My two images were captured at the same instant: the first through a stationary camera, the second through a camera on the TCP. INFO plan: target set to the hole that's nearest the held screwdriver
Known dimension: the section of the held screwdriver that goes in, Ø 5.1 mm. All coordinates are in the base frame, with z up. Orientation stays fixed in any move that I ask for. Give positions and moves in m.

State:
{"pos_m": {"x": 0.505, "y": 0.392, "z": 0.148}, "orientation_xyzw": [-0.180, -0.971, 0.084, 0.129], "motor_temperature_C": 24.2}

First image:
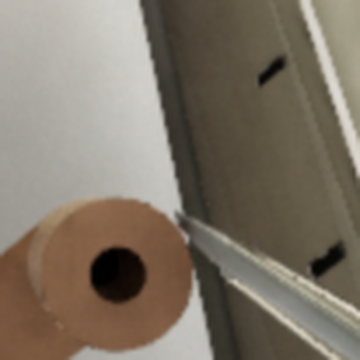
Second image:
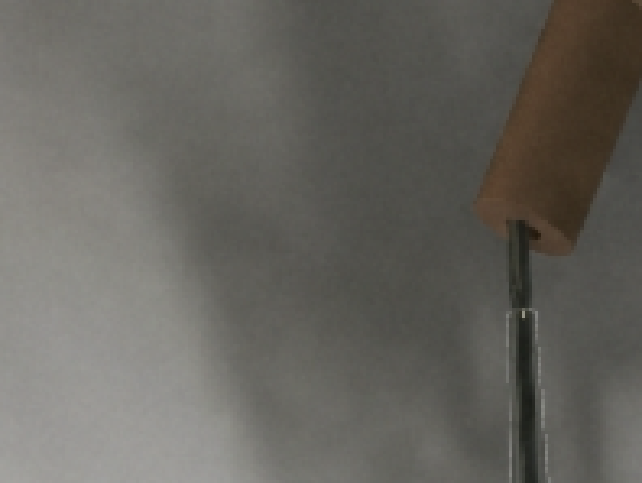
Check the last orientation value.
[-0.180, -0.971, 0.084, 0.129]
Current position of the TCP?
{"x": 0.505, "y": 0.392, "z": 0.148}
